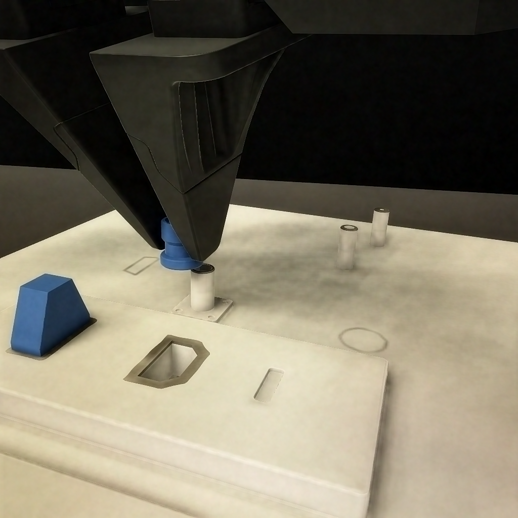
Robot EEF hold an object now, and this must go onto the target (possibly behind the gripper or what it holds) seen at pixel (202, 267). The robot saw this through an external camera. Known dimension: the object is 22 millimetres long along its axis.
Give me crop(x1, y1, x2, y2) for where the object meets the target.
crop(130, 220, 230, 320)
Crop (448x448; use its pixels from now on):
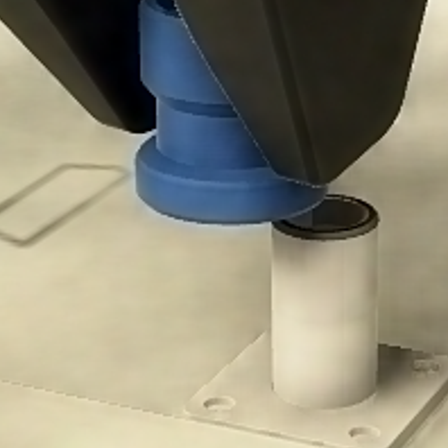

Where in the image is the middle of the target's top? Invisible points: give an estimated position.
(325, 212)

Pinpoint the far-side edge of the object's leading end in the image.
(235, 159)

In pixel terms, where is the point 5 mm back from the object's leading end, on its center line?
(232, 129)

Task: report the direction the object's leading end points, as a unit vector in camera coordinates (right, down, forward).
[-0.05, 0.94, 0.34]

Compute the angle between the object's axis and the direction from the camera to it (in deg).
69 degrees

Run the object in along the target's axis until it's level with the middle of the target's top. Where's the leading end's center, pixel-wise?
(233, 230)

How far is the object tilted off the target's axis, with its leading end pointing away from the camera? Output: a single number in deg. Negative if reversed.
-2

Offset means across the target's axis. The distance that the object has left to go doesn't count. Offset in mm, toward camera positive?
3.3 mm

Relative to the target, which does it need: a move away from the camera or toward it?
away

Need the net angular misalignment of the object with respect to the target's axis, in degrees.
2 degrees
